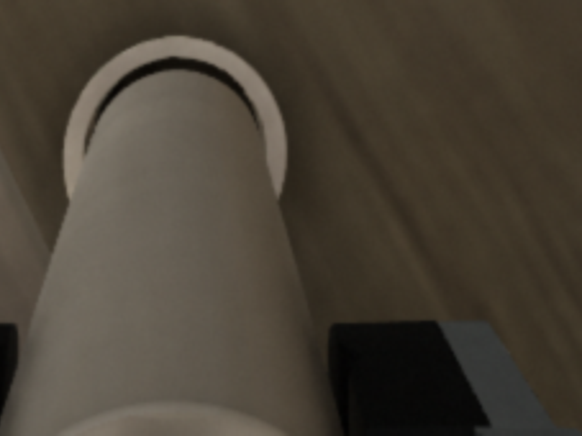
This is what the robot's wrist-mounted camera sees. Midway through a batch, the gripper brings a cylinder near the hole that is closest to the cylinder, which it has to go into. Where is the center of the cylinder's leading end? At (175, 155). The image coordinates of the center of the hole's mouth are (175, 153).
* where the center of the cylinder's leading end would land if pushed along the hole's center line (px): (175, 150)
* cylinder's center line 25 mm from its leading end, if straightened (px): (175, 179)
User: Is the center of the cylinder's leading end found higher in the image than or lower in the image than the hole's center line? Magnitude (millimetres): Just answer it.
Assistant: 0.4 mm higher
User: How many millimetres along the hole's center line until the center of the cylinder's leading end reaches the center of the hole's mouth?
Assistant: Hard to tell when looking along the axis: probably 1 to 18 mm. A look from the side would settle it.
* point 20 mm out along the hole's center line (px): (175, 169)
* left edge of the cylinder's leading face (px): (88, 156)
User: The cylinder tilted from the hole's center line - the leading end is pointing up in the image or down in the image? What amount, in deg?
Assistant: 12.5° up
